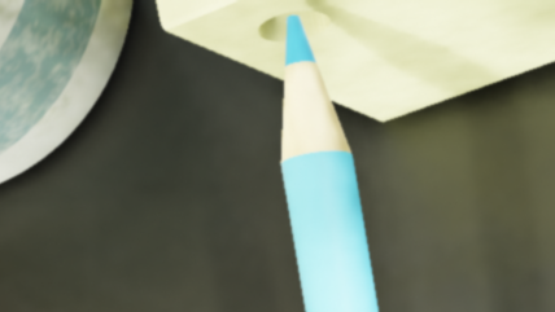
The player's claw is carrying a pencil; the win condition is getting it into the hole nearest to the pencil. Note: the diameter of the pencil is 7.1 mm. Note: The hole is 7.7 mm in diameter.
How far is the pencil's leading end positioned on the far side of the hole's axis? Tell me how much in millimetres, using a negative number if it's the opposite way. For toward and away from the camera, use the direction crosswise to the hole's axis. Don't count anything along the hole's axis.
-9.3
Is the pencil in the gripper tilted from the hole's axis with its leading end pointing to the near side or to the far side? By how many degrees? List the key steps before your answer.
If it were straight, the pencil would be seen about 68° from end-on
It's seen about 72° from end-on
Its tail end leans 72 - 68 = 4° to the far side, so its leading end points to the near side
Answer: 4 deg to the near side
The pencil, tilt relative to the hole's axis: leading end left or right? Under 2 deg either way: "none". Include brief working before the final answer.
Leading end at x=292, y=14
20 mm back along its center line: x=325, y=213
If it were straight, that would be at x=334, y=208
The difference has a component of 9.3 px left
At about 10.18 px/mm, that's 9.3 / 10.18 = 0.9 mm
Its tail end leans asin(0.9 / 20) = 3° that way, so its leading end points right
Answer: Right
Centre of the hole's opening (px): x=294, y=26
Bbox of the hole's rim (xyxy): [257, 10, 330, 41]
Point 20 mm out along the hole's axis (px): x=333, y=208
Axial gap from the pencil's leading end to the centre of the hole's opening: 2.5 mm
